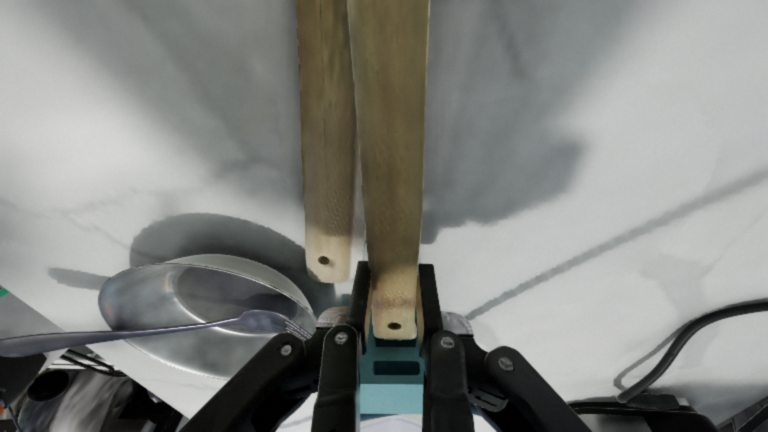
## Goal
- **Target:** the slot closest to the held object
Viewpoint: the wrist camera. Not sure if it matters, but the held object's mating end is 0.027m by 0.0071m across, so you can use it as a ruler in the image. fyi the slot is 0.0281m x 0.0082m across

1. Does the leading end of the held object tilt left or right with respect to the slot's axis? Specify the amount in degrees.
0 degrees
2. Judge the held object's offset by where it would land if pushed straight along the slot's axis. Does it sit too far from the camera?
Yes.
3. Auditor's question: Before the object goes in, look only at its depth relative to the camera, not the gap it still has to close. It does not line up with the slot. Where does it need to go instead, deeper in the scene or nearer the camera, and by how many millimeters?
Nearer the camera, 2 mm
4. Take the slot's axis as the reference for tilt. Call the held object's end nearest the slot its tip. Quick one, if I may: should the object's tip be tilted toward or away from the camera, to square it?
Toward
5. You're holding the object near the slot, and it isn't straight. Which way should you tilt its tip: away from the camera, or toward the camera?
toward
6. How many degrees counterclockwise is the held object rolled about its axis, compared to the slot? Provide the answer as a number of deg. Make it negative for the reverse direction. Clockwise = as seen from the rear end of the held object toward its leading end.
-2
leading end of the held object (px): (395, 335)
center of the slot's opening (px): (395, 340)
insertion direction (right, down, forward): [0.02, 0.80, 0.60]
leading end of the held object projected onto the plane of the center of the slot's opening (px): (395, 338)
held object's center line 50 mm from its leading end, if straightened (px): (395, 285)
